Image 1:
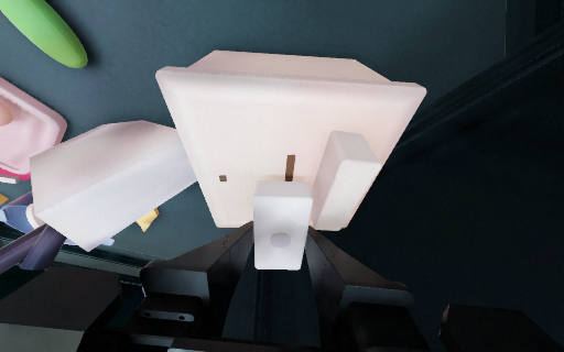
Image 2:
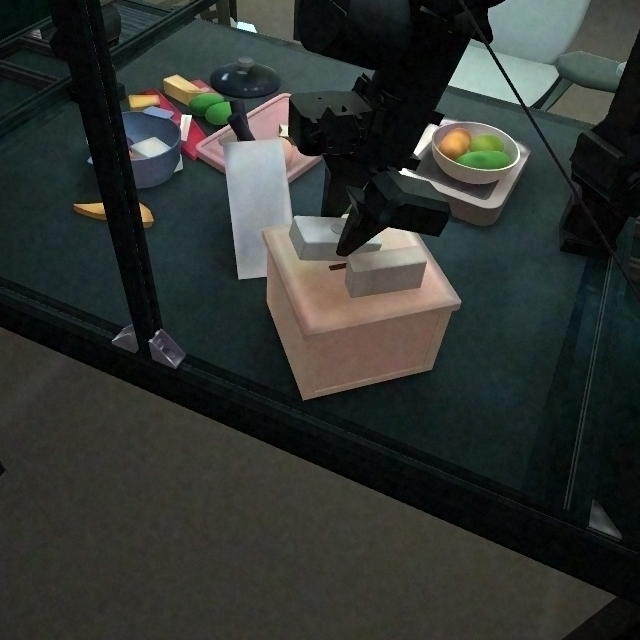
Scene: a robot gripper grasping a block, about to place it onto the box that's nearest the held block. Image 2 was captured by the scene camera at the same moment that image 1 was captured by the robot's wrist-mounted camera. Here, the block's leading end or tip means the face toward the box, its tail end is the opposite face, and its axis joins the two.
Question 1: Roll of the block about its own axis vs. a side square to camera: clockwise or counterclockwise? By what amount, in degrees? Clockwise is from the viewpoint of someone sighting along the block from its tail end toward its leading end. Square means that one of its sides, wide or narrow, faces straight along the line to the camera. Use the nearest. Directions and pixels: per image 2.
32 deg counterclockwise
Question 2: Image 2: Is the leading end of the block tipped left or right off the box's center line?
Left
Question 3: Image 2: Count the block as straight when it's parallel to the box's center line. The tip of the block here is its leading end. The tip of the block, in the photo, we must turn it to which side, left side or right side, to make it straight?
right
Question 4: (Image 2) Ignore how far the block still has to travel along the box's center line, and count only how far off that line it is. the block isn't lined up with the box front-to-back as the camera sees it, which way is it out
forward, toward the camera
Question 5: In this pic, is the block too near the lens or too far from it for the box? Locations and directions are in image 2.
Too near
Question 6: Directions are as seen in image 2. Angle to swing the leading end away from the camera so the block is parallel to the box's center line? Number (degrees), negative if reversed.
+7
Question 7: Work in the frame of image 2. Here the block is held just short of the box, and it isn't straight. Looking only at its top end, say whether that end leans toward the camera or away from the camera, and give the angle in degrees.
Away from the camera, 7°
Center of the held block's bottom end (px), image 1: (279, 218)
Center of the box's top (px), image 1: (287, 180)
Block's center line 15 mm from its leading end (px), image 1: (280, 232)
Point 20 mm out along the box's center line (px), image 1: (288, 199)
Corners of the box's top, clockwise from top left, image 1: (151, 69), (432, 85), (346, 228), (214, 227)
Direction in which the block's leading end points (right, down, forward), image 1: [-0.03, -0.50, 0.86]
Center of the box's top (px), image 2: (357, 262)
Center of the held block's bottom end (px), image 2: (331, 248)
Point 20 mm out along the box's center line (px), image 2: (360, 247)
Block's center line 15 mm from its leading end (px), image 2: (336, 235)
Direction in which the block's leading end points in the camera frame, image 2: [-0.28, 0.70, 0.65]
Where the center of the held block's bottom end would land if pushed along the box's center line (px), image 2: (329, 264)
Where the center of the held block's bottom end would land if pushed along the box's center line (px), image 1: (279, 200)
